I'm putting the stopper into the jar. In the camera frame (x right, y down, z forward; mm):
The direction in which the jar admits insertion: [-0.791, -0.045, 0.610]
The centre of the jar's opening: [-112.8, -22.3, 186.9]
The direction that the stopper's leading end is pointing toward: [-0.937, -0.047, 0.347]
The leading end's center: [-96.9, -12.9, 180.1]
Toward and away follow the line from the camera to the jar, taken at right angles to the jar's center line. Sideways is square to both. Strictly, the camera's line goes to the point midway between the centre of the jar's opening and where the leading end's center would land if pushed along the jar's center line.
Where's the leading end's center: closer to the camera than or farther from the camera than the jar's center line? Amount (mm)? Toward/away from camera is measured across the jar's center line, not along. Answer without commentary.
farther, 3.3 mm
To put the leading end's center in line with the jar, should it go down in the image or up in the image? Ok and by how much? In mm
up, 9.1 mm
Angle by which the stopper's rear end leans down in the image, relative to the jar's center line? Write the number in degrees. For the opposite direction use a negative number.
2.1
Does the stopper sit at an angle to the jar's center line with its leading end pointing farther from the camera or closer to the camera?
closer
